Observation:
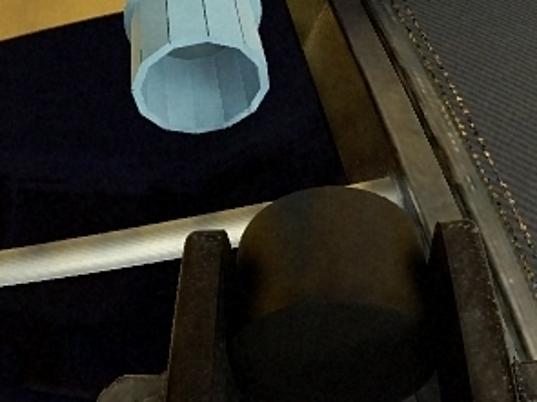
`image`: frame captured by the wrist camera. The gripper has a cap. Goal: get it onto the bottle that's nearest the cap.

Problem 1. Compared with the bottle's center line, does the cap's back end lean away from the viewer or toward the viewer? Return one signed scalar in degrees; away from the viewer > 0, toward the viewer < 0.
-23

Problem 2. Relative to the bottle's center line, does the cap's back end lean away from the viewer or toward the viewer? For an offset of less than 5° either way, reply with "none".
toward

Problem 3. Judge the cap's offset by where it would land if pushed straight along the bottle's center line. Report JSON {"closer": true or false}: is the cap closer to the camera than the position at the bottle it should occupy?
{"closer": false}

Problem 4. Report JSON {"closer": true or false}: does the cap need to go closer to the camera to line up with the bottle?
{"closer": true}

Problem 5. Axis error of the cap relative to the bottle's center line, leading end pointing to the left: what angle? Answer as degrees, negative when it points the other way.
-11

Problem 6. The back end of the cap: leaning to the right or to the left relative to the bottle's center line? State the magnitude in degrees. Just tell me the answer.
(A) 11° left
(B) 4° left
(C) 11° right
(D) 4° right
A
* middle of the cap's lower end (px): (330, 259)
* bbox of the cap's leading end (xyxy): [237, 185, 421, 317]

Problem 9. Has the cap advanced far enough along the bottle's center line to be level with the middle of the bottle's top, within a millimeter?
no
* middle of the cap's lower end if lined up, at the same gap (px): (227, 256)
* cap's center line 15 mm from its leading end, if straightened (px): (349, 328)
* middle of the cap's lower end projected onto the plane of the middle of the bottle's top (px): (286, 105)
